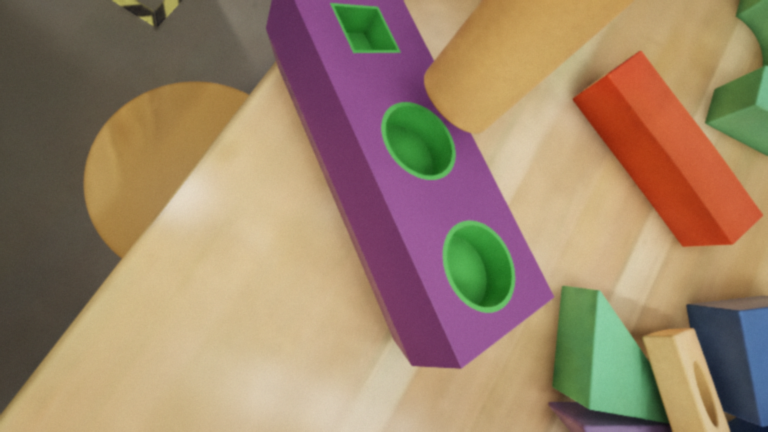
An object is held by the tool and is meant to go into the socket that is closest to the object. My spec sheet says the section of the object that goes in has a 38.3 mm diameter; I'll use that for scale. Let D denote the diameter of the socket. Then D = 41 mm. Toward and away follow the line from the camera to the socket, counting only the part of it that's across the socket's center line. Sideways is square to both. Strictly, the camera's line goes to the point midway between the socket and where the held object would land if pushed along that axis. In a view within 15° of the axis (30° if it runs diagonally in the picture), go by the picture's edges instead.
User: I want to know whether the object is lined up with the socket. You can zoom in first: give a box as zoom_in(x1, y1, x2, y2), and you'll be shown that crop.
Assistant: zoom_in(310, 0, 620, 310)
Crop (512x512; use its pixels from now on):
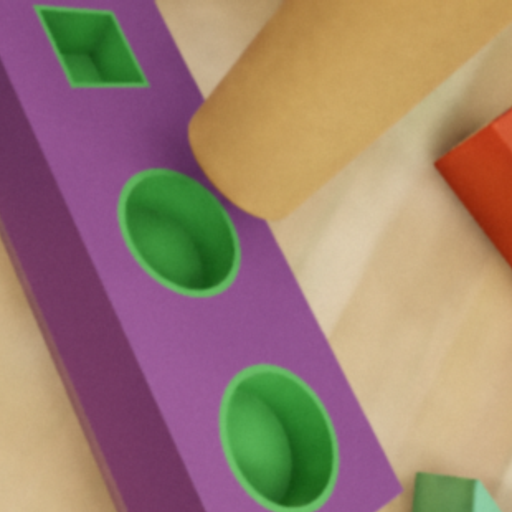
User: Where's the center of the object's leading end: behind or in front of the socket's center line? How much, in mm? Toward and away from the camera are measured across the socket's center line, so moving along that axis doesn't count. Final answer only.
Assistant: 3.9 mm behind
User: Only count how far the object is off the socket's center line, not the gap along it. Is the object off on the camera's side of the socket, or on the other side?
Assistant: the other side
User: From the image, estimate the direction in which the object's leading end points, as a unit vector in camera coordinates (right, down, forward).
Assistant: [-0.51, 0.44, 0.74]
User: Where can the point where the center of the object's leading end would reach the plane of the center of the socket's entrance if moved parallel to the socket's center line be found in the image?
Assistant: (185, 221)
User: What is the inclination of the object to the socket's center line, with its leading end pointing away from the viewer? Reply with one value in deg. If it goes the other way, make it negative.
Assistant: -8
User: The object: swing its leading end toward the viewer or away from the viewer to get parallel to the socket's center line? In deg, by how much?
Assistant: 8 deg away
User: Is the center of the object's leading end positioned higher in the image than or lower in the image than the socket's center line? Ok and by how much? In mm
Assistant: 1.5 mm higher
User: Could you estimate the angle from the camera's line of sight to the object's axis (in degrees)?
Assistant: 63
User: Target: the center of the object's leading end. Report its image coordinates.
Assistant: (241, 166)
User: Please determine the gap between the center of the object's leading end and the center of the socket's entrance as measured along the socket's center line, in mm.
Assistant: 28.7
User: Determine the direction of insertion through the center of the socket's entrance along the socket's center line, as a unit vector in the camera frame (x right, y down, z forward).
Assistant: [-0.45, 0.34, 0.83]
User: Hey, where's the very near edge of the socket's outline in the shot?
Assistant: (147, 264)
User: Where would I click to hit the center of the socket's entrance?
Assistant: (182, 231)
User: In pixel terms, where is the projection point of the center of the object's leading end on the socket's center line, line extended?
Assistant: (238, 176)
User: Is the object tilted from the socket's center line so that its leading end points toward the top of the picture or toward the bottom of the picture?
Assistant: down
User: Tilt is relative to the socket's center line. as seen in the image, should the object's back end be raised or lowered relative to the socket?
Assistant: it should be lowered.
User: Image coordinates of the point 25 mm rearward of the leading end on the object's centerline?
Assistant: (309, 96)
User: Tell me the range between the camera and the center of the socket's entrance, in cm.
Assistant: 18.4 cm
